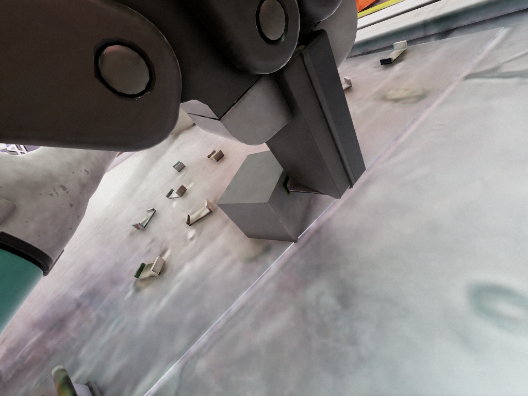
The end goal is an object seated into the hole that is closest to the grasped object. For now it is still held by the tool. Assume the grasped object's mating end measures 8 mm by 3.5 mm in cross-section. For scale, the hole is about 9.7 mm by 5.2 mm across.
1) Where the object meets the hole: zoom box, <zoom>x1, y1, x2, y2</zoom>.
<zoom>220, 130, 320, 230</zoom>
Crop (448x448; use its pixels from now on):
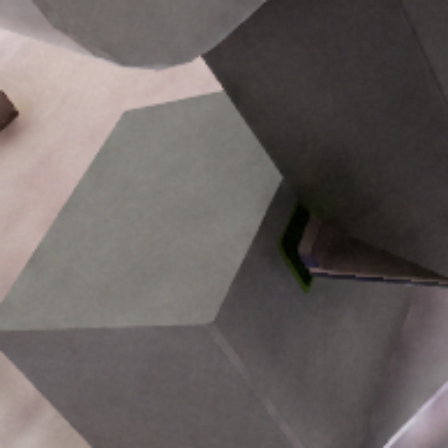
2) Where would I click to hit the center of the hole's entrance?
[313, 223]
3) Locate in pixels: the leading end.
[318, 223]
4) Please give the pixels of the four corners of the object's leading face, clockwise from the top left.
[327, 167], [340, 195], [310, 279], [295, 253]
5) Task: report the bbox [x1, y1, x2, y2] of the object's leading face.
[295, 167, 340, 279]
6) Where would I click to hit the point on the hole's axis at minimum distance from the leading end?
[341, 220]
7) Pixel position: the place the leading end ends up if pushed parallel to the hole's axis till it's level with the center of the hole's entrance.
[290, 226]
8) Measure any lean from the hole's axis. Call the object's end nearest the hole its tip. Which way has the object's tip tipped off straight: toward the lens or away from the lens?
Toward the lens, by 5°.
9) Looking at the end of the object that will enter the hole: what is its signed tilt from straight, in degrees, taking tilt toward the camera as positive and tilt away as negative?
5°
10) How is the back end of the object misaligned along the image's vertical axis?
Tilted down
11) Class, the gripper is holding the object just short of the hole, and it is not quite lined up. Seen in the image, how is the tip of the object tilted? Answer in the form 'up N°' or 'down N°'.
up 8°
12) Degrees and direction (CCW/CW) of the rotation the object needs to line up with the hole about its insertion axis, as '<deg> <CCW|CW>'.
9 CW
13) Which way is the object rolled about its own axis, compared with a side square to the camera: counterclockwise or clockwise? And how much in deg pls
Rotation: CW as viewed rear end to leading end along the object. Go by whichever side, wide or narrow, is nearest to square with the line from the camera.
35 deg clockwise
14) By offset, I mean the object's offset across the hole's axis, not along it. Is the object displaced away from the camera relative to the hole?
No
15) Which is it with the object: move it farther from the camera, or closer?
Move it farther from the camera, 4 mm.
